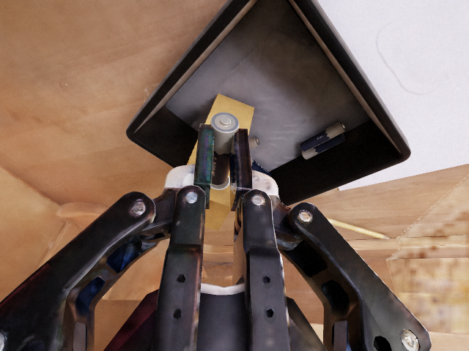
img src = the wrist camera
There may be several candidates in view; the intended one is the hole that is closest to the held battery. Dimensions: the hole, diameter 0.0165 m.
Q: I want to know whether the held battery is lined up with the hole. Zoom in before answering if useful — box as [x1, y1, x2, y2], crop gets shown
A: [170, 110, 270, 210]
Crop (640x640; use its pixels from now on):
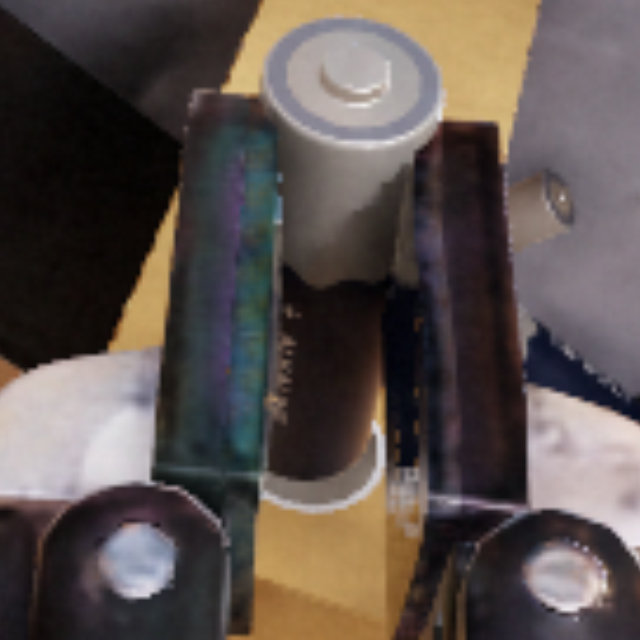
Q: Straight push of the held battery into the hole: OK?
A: Not yet. Tilt the held battery's back end 7.8° right and 7.3° away from the camera, pivoting on its leading end. Then slide it straight in.
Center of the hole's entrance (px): (301, 439)
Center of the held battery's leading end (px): (302, 424)
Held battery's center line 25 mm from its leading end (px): (325, 274)
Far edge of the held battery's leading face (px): (323, 372)
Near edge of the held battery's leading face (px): (280, 479)
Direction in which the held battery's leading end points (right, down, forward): [-0.14, 0.54, 0.83]
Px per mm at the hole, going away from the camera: 7.5
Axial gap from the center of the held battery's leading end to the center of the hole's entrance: 2.4 mm
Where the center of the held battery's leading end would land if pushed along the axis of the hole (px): (296, 438)
